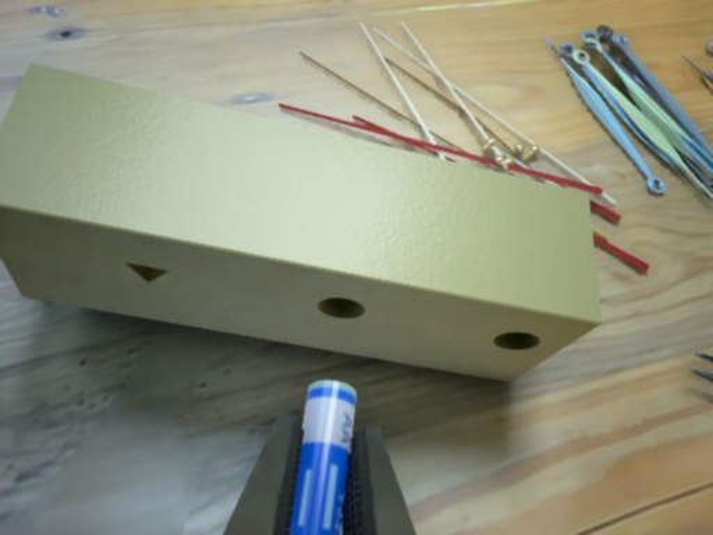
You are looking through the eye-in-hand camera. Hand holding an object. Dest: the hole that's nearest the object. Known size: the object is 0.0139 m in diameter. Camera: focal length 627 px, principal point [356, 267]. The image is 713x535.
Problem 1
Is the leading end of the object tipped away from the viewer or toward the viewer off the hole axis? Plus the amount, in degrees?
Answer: away, 5°
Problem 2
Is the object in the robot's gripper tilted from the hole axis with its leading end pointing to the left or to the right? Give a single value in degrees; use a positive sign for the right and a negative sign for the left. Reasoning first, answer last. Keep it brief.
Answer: Leading end at [332, 389]
30 mm back along its center line: [318, 495]
If it were straight, that would be at [320, 497]
The difference has a component of 2.3 px to the left
At about 3.77 px/mm, that's 2.3 / 3.77 = 0.6 mm
Its tail end leans asin(0.6 / 30) = 1° that way, so its leading end points to the right
So: 1
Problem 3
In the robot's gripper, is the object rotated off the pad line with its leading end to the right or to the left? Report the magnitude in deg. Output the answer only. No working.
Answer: 0°
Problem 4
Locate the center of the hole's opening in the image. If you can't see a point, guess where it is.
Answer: [341, 308]
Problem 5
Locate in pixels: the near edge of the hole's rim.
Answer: [342, 298]
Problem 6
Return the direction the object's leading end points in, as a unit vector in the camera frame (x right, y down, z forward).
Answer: [0.11, -0.82, 0.56]
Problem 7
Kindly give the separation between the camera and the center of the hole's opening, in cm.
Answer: 19.5 cm
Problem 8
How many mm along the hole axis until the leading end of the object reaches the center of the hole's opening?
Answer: 26.0 mm
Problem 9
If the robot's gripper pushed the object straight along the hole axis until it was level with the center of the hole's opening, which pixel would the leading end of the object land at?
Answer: [342, 308]
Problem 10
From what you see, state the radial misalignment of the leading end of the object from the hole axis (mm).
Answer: 0.5 mm
